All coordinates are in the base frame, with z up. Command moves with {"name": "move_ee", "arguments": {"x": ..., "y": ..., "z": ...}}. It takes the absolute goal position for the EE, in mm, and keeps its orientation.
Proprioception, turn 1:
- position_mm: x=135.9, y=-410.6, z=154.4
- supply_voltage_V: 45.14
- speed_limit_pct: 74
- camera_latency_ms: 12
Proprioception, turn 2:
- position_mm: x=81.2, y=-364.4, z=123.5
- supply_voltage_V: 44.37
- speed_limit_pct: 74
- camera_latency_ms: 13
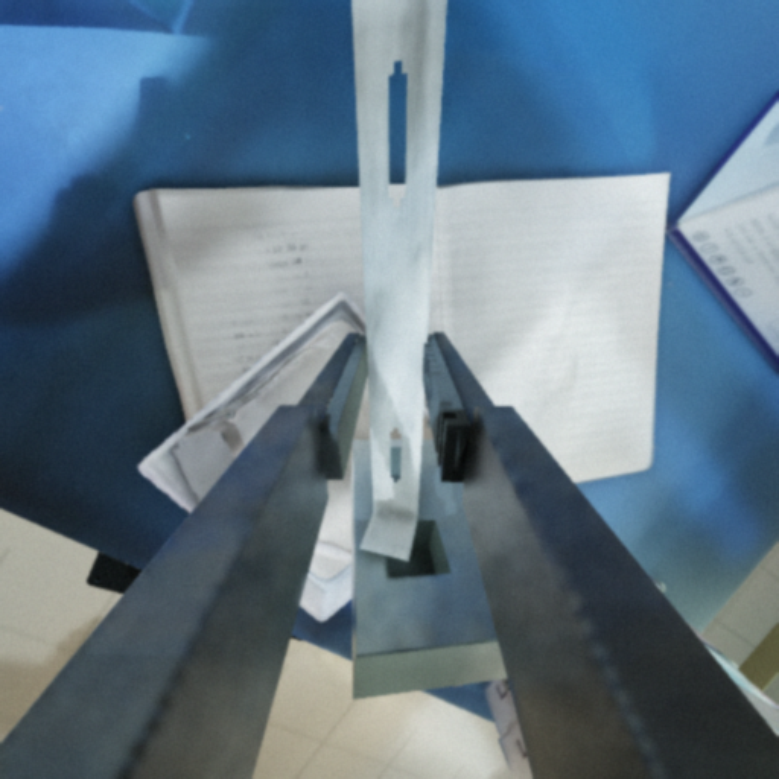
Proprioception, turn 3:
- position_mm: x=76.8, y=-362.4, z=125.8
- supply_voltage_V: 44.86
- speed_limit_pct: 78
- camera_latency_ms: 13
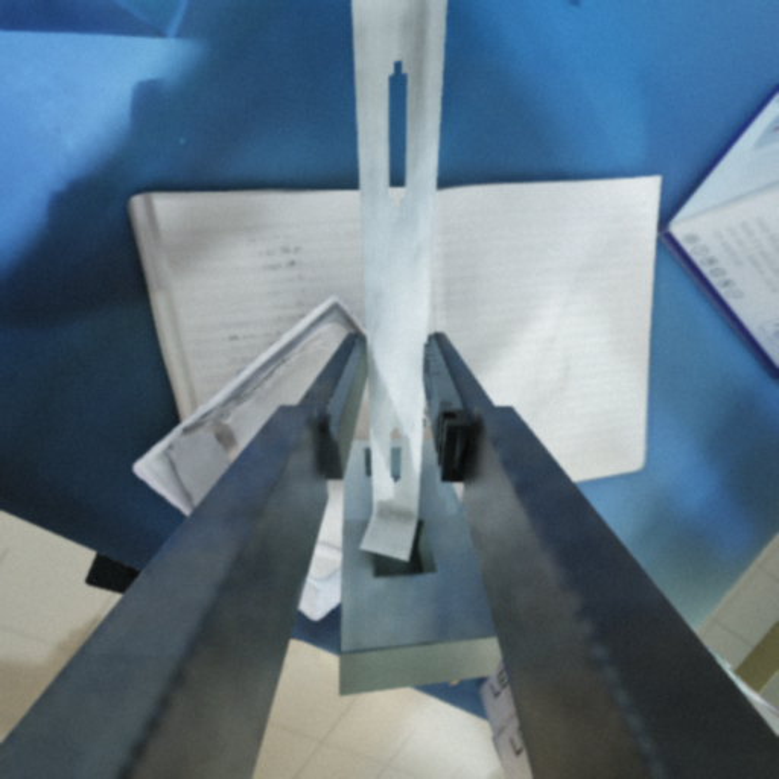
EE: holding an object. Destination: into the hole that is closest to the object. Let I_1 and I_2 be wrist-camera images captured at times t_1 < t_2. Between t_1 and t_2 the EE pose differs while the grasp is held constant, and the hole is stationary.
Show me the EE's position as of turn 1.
x=135.9, y=-410.6, z=154.4
